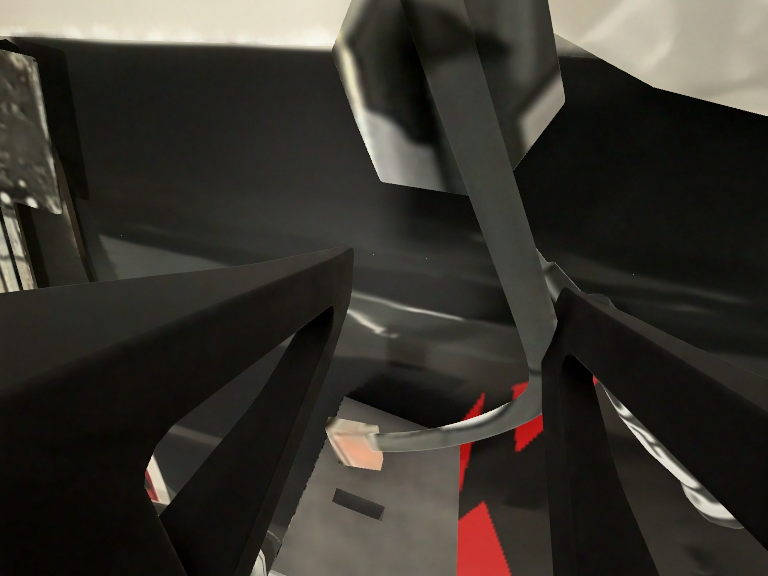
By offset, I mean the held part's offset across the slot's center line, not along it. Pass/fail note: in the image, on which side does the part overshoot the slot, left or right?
Left

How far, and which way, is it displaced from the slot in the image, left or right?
5.8 mm left

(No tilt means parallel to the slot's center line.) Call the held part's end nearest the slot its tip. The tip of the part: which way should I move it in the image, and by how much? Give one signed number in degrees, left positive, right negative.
11°

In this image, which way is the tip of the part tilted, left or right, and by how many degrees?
Right, 11 degrees

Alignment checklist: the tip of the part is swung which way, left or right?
right

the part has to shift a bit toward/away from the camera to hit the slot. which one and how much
toward, 3.9 mm

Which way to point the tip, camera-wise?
Toward the camera.

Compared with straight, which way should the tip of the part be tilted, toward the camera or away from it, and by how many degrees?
Toward the camera, 10°

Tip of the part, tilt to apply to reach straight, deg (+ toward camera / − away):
10°
